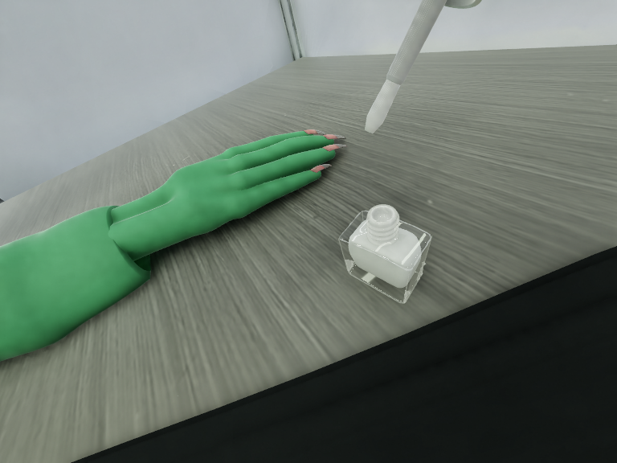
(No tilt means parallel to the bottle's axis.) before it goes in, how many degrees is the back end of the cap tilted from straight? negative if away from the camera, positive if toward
-17.5°
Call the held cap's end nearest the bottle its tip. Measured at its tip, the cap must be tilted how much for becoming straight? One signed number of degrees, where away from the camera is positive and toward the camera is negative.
+17.5°
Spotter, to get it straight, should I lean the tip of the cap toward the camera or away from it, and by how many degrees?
Away from the camera, 17.5°
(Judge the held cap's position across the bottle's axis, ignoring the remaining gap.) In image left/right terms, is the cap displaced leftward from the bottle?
Yes
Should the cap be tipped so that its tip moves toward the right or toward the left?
Its tip should move toward the right.
